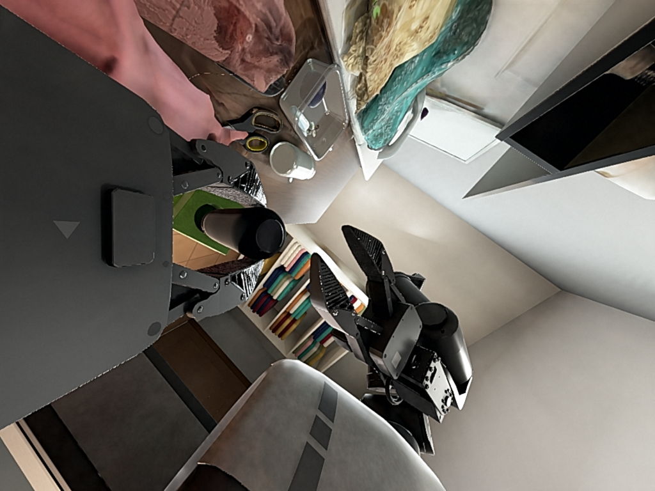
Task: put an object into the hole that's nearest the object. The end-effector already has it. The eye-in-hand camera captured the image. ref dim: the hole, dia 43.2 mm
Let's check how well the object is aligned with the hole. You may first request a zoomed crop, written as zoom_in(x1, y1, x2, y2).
zoom_in(160, 140, 300, 280)
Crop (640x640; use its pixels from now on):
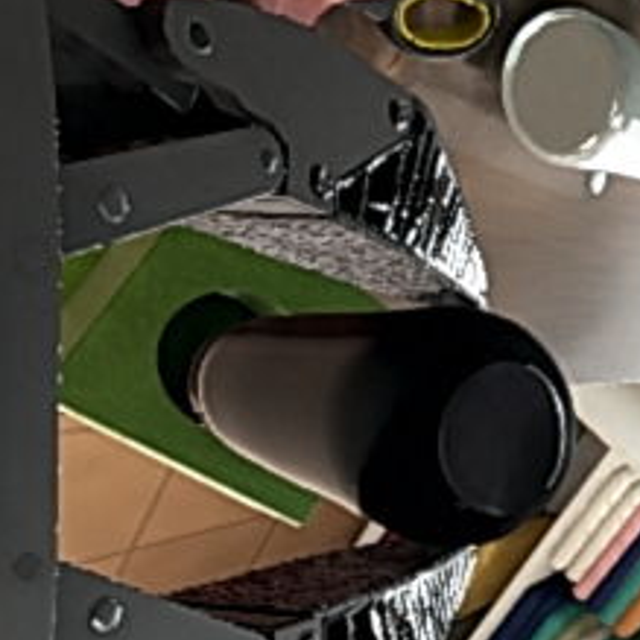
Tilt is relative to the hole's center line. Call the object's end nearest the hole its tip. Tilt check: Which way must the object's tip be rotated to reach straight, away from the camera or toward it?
The tip must be rotated 2° toward the camera.
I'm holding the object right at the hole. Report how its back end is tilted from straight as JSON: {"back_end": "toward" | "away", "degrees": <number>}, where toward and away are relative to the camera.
{"back_end": "toward", "degrees": 2}
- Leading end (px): [261, 385]
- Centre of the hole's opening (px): [239, 363]
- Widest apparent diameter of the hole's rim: 158 px
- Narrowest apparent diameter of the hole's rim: 142 px
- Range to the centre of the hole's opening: 31.4 cm
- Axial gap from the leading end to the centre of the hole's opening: 19.7 mm
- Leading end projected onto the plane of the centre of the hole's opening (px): [236, 380]
